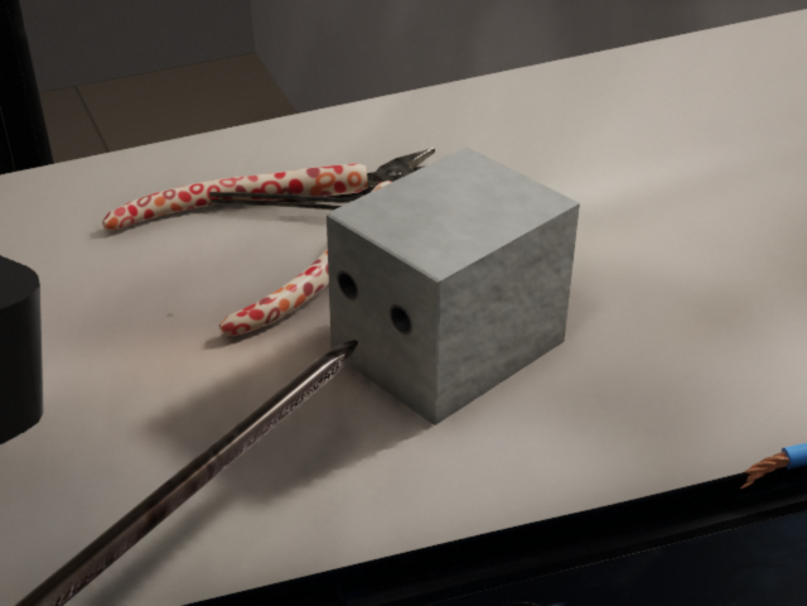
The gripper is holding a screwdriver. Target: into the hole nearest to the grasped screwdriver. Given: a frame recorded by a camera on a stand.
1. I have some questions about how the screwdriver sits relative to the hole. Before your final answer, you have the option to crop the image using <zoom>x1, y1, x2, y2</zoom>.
<zoom>230, 250, 420, 440</zoom>
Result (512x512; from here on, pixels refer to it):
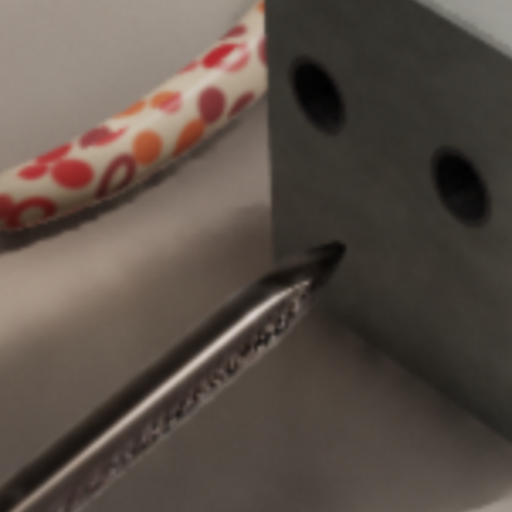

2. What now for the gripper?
Tilt the screwdriver's tail end 7.6° toward the top of the picture and 12.0° further from the camera, pivoting on its leading end. Shift the screwdriver 1 mm toward the bottom of the picture and 1 mm nearer to the camera. Then guide it straight in.

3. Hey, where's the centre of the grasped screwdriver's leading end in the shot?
[340, 247]

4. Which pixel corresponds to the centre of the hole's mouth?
[460, 187]

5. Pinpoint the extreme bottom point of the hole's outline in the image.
[479, 219]

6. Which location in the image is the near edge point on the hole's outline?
[478, 177]

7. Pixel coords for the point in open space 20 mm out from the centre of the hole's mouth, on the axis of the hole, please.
[279, 290]

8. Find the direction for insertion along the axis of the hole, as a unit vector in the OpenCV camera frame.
[0.73, -0.40, 0.56]

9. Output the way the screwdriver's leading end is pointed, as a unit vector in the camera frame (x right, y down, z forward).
[0.54, -0.45, 0.71]

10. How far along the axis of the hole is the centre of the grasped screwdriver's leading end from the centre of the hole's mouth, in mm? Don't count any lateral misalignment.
13 mm

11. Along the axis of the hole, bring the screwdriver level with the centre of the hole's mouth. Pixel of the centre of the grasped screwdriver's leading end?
[452, 184]

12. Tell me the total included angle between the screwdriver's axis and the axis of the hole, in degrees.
14.2
